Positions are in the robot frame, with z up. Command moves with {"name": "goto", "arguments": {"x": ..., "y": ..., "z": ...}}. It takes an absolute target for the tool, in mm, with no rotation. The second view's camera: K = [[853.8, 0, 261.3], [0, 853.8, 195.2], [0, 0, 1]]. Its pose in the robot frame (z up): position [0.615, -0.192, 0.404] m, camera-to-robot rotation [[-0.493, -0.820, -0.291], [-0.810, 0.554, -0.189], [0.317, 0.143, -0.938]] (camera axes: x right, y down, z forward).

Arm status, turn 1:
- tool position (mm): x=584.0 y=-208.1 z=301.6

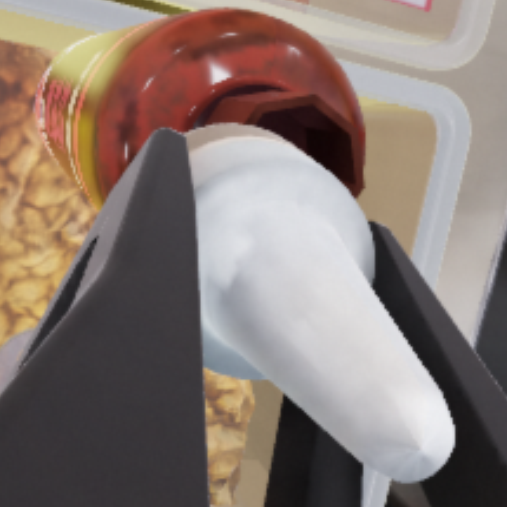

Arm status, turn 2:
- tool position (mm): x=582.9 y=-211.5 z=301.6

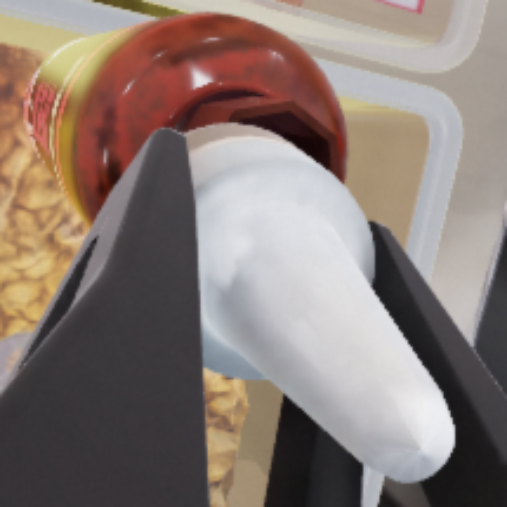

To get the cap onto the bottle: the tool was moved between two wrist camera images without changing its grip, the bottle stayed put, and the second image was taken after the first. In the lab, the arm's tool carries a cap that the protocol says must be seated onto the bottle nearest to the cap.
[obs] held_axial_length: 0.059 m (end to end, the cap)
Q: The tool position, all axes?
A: x=582.9 y=-211.5 z=301.6
